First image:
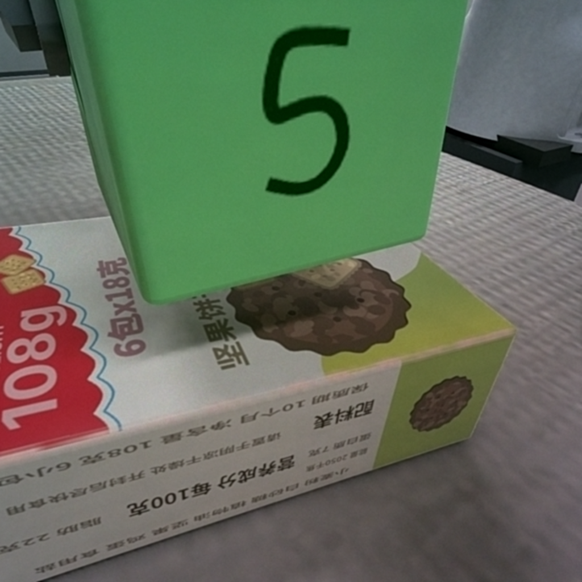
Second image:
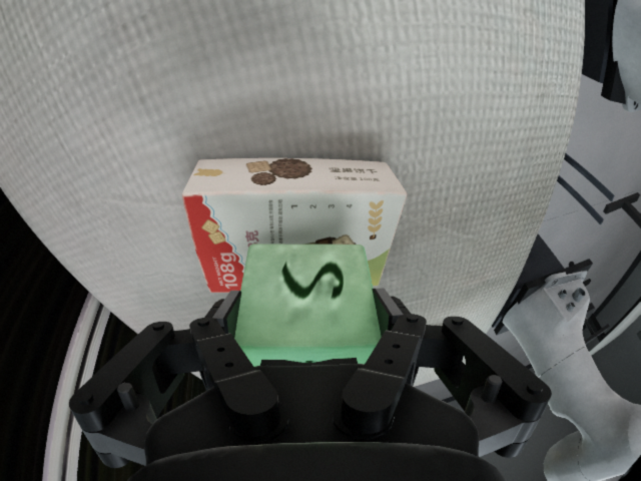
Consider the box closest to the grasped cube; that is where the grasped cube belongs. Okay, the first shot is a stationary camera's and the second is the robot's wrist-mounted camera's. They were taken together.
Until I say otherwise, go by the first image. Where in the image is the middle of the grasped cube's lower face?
(248, 211)
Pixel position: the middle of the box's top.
(222, 275)
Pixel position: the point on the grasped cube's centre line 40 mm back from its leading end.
(238, 56)
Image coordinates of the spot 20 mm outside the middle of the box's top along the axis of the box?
(222, 217)
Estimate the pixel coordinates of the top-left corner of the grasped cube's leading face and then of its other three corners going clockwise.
(100, 186), (310, 151), (428, 241), (140, 314)
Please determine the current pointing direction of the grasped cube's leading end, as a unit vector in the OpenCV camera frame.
[0.00, 0.81, 0.59]
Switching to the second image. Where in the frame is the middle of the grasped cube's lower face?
(307, 279)
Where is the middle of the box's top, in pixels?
(296, 250)
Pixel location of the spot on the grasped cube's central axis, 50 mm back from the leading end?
(308, 344)
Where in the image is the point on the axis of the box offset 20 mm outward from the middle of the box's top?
(298, 270)
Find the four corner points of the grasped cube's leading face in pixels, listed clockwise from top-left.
(249, 242), (366, 243), (352, 306), (260, 306)
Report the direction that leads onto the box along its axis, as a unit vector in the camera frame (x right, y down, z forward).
[-0.12, -0.68, 0.72]
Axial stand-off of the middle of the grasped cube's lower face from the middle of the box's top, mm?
23.6 mm
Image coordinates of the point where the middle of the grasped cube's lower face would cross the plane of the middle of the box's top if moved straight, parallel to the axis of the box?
(304, 254)
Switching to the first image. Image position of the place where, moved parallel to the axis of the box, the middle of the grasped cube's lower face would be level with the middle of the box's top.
(246, 281)
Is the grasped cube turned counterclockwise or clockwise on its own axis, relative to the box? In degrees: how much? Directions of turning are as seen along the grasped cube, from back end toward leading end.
Counterclockwise, 2°
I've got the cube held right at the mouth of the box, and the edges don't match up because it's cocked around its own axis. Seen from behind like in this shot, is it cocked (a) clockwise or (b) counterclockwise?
b
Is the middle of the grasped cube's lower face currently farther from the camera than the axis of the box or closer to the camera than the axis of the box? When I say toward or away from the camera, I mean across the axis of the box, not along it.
Closer
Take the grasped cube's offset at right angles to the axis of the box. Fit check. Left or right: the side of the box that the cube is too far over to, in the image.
Right
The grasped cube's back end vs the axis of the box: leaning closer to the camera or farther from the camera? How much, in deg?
Closer, 1°
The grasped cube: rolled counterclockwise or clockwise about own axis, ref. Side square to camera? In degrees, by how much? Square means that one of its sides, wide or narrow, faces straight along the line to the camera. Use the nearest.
Counterclockwise, 18°
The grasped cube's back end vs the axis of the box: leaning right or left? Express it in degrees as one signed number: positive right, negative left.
-5
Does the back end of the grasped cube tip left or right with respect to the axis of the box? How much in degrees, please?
Left, 5°
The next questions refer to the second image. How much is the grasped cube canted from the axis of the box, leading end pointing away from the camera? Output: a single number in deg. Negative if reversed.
+1
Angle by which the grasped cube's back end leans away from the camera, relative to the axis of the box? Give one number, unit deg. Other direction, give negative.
-1
